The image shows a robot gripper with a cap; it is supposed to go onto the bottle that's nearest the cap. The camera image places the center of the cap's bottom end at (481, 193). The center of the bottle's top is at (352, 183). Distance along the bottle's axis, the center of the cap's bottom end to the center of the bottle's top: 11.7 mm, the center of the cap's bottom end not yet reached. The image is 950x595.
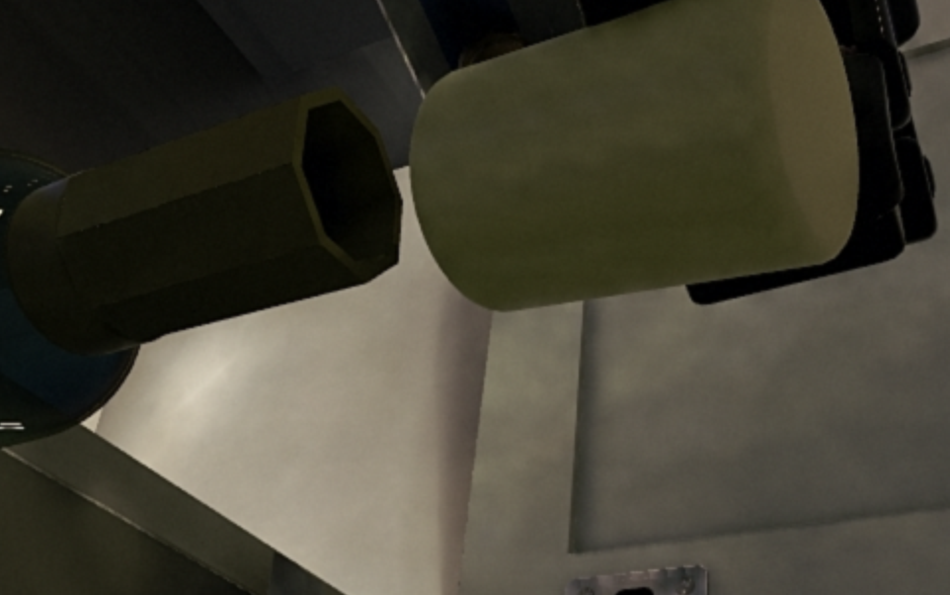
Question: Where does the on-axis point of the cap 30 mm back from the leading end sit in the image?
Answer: (767, 131)
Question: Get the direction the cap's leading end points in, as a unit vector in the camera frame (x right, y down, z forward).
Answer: [-0.81, 0.09, 0.58]
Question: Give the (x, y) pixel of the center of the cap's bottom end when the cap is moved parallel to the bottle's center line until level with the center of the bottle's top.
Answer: (382, 221)
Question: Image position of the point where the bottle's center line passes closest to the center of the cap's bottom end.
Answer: (453, 152)
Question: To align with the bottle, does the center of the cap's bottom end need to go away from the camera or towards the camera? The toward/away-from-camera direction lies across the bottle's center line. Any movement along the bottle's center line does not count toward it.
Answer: towards
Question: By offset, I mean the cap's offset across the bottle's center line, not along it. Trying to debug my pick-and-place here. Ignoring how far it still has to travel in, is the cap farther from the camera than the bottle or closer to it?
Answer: Farther
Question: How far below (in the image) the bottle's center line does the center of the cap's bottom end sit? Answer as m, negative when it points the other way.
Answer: 0.0047
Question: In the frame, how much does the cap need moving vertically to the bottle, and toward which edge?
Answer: 4.7 mm, toward the top edge
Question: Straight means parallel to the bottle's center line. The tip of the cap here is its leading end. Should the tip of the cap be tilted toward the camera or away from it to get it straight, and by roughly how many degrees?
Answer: Toward the camera, 11°
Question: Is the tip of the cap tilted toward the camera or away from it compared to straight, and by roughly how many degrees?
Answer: Away from the camera, 11°
